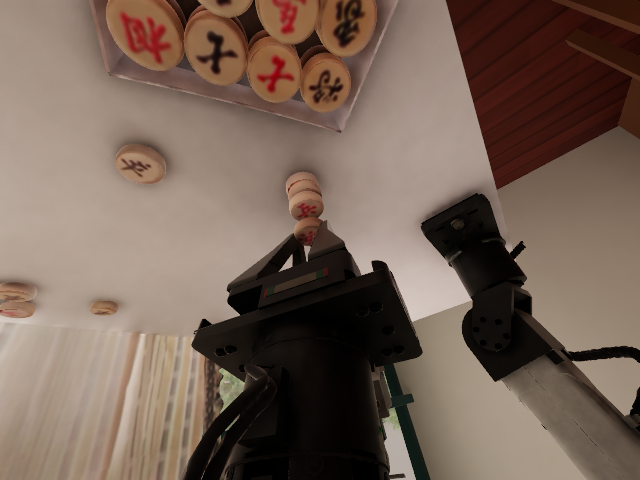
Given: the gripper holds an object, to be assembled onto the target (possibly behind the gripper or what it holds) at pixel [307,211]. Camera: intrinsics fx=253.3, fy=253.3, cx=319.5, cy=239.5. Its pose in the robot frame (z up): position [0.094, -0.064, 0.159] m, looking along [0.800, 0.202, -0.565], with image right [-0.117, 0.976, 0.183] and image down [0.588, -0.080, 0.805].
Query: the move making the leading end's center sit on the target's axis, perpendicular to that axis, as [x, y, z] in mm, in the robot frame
[-16.8, -3.2, 0.0]
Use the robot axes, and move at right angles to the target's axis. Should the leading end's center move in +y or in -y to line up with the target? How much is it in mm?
-y, 3.2 mm
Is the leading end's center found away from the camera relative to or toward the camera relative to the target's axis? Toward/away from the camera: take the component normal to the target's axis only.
Away
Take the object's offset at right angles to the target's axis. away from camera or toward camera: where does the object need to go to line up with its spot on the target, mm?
toward camera, 17.1 mm
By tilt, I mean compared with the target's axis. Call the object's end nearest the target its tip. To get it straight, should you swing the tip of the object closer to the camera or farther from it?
closer
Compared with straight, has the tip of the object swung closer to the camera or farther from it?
farther
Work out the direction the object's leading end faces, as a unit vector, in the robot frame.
[0.07, 0.07, -1.00]
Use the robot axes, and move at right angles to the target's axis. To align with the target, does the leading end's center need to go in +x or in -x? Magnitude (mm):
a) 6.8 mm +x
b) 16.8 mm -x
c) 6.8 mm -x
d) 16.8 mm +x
b
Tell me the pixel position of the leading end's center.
[310, 227]
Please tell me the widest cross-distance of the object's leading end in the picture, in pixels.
32 px
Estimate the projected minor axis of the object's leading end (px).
21 px
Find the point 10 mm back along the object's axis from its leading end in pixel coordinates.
[311, 236]
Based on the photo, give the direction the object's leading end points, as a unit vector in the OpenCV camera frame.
[-0.12, -0.77, 0.63]
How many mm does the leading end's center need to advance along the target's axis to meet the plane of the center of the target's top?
2.3 mm
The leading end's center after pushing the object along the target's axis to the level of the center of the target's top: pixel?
[309, 225]
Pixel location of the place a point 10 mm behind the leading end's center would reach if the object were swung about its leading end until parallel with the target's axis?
[312, 237]
